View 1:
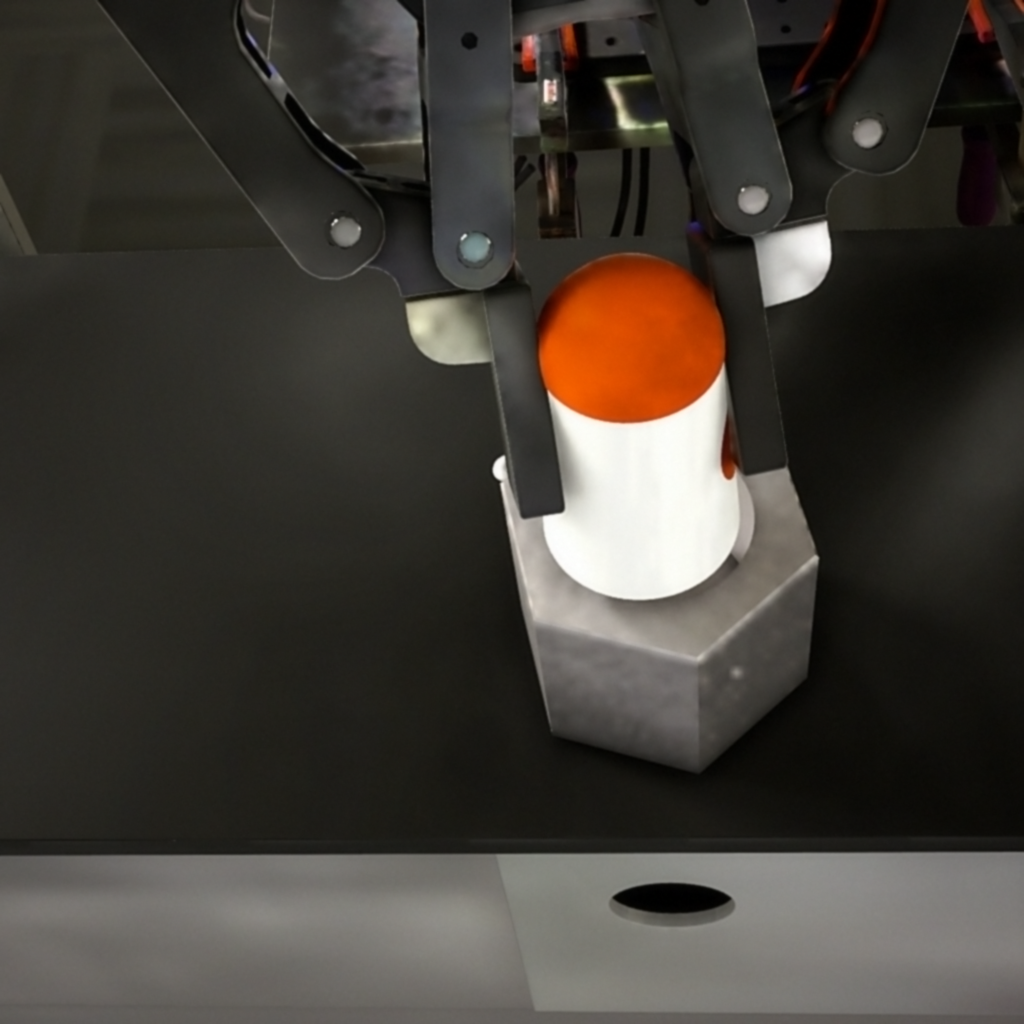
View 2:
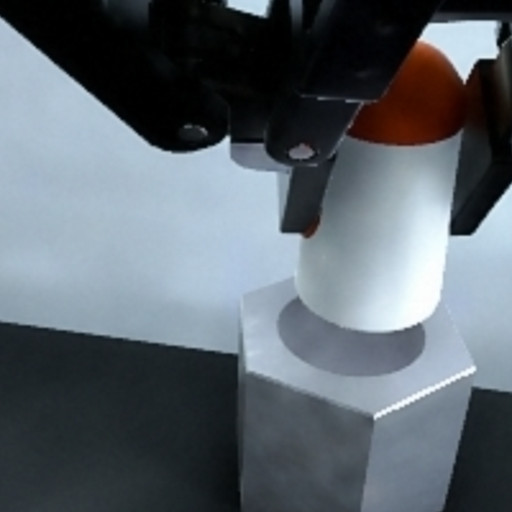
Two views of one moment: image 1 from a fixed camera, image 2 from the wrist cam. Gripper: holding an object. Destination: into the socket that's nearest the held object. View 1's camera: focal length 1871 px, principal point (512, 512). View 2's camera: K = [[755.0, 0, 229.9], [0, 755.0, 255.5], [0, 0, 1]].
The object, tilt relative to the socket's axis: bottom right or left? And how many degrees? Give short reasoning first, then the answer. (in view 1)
Bottom at (641, 521)
50 mm back along its center line: (628, 326)
If it were straight, that would be at (631, 345)
The difference has a component of 2.1 px left
At about 6.67 px/mm, that's 2.1 / 6.67 = 0.3 mm
Its top leans asin(0.3 / 50) = 0° that way
So: 0°

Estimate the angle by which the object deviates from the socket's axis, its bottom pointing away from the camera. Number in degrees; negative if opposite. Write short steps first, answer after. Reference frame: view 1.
Bottom at (641, 521)
50 mm back along its center line: (628, 326)
If it were straight, that would be at (631, 345)
The difference has a component of 19.5 px away from the camera
At about 5.3 px/mm, that's 19.5 / 5.3 = 3.7 mm
Its top leans asin(3.7 / 50) = 4° that way, so its bottom points toward the camera
So: -4

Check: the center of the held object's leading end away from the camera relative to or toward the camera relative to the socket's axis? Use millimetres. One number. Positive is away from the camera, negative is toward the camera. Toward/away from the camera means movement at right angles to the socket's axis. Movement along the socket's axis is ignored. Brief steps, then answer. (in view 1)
View 1: bottom at (641, 521), socket at (656, 517)
View 2: bottom at (365, 286), socket at (350, 328)
Let g be the gap along the axis, d the offset away from view 1's camera, and s the offset to the right in view 1
s ≈ -2.6 mm
In view 1 it looks -0.5 mm out along the axis: 0.53 g + 0.85 d + 0.01 s = -0.5
In view 2 it looks 10.2 mm out along the axis: 0.8 g - 0.59 d - 0.02 s = 10.2
Solving: g = 8.4 mm, d = -5.8 mm
So: -5.8

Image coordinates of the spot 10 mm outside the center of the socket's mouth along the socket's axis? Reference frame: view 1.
(654, 487)

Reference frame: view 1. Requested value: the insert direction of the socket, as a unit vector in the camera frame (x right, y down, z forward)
[0.09, 0.53, 0.84]

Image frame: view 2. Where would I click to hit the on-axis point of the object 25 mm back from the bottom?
(378, 195)

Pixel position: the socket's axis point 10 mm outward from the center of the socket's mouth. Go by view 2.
(354, 293)

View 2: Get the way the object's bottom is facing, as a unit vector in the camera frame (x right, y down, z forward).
[-0.01, 0.81, 0.59]

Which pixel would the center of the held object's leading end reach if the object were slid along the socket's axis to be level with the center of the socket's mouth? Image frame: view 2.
(362, 315)

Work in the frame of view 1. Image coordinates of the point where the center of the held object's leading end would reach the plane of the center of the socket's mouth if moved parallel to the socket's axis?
(642, 546)

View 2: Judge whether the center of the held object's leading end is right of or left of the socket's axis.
right

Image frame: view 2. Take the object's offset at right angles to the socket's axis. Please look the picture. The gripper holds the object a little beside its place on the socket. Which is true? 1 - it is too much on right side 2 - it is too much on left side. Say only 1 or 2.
1

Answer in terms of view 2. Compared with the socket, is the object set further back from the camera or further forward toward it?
Further back

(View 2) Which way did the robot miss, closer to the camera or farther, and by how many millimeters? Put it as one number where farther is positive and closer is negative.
+5.9 mm
